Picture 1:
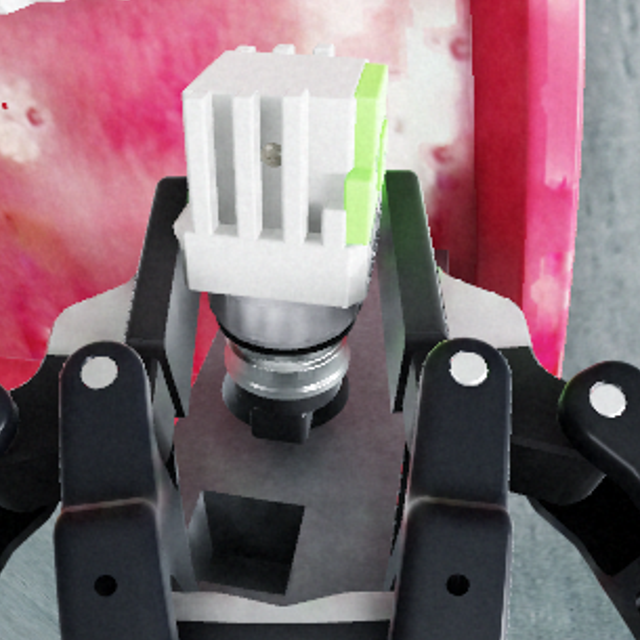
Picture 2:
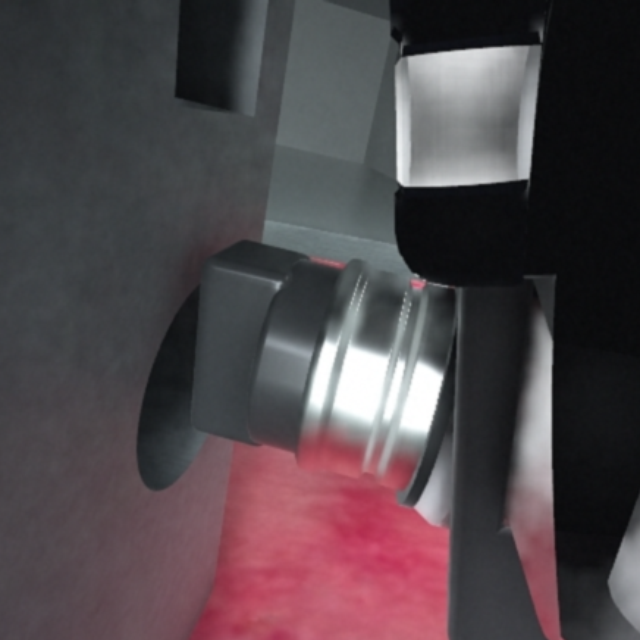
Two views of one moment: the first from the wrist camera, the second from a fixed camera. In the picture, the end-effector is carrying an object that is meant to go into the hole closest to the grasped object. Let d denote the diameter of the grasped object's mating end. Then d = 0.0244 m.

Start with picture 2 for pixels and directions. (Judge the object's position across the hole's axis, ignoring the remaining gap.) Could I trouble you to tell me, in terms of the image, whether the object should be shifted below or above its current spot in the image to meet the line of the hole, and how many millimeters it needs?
Below, 6.3 mm
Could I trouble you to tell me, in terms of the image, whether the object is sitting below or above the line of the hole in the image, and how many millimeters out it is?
Above, 6.3 mm
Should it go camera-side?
No.
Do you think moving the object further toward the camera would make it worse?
Yes
